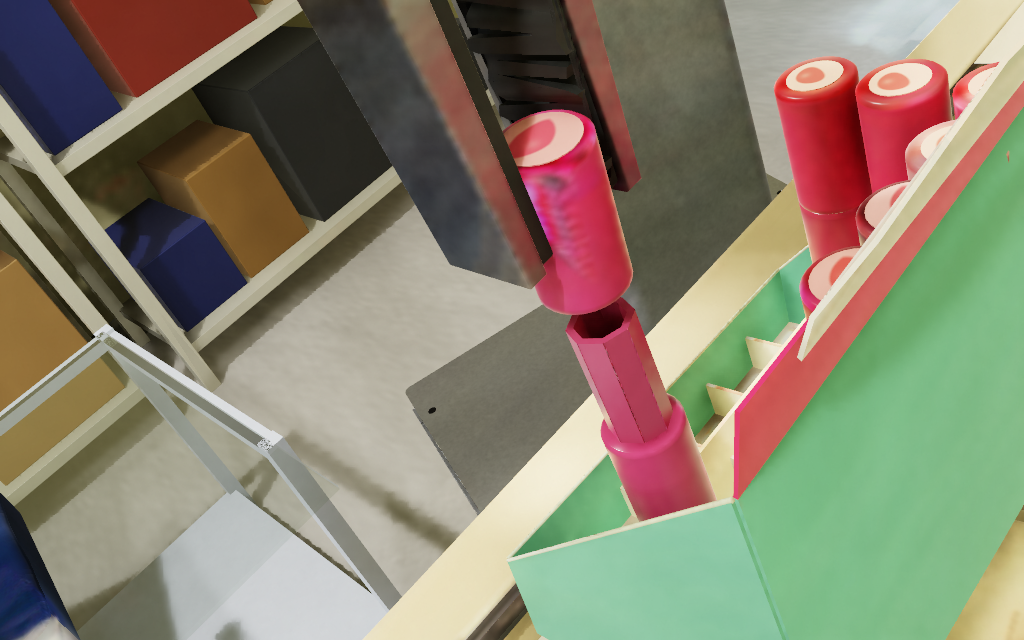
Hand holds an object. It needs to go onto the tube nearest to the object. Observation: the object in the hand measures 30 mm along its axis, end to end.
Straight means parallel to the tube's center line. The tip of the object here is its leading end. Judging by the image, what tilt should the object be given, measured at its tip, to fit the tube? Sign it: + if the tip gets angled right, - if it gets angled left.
4°
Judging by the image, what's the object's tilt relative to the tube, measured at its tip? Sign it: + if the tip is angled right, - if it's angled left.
-4°
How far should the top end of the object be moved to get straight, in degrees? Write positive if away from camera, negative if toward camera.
+5°
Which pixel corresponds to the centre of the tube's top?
[599, 320]
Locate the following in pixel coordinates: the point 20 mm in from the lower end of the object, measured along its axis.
[556, 190]
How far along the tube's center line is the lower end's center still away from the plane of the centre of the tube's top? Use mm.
8.9 mm
